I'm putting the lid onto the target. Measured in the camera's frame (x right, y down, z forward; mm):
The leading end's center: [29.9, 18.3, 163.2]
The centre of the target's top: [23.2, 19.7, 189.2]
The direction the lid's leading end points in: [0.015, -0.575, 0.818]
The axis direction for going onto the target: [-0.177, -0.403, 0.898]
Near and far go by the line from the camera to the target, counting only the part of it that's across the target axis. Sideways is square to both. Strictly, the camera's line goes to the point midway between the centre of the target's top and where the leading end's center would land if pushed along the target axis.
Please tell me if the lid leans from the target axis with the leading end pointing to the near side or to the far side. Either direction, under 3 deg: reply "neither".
near side
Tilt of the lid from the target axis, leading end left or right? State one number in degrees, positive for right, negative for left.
15
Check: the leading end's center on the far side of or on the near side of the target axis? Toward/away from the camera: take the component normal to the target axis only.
near side
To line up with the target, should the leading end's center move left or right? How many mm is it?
8.3 mm left
